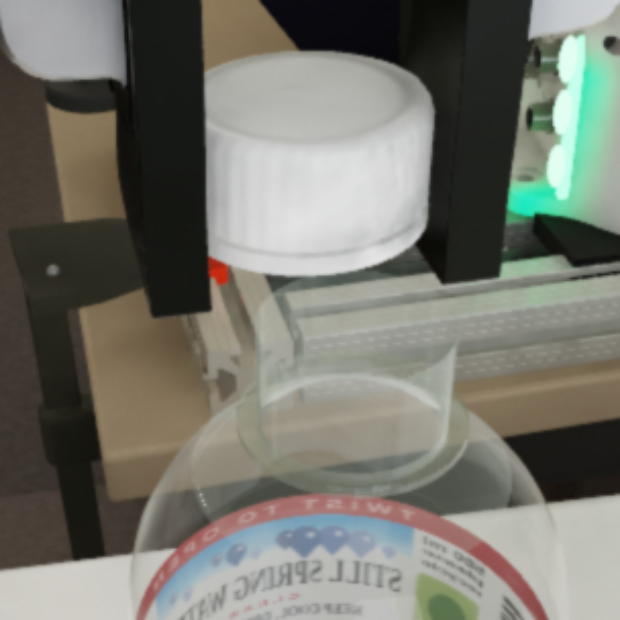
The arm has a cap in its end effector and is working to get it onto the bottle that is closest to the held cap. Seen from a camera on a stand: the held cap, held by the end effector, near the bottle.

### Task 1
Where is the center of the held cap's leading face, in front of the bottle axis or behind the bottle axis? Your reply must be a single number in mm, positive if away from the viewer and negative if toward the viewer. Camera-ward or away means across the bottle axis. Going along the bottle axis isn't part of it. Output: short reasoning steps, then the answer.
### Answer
Lower end at (303, 213), bottle at (351, 412)
Gap along the axis ≈ 26.4 mm
Pushed straight on, it lands at (301, 393)
Its miss has a component of 17.3 px away from the viewer
Scale that way ≈ 4.68 px/mm
Offset = 17.3 / 4.68 = 3.7 mm
So: 3.7
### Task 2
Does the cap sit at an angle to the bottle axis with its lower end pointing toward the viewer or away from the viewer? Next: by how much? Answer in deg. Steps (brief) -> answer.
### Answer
If it were straight, the cap would be seen about 62° from end-on
It's seen about 62° from end-on
Its top leans 62 - 62 = 0°
So: 0°
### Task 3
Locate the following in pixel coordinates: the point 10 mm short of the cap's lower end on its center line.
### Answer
(304, 133)
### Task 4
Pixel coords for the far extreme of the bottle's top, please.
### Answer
(351, 346)
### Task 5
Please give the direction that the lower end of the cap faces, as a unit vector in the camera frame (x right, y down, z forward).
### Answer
[0.04, 0.78, 0.62]
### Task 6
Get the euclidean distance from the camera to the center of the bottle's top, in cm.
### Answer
14.7 cm
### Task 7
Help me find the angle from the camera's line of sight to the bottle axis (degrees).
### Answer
52
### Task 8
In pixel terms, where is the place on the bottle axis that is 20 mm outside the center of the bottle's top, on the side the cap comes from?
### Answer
(357, 277)
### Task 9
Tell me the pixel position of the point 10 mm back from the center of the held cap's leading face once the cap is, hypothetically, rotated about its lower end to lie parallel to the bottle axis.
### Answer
(304, 132)
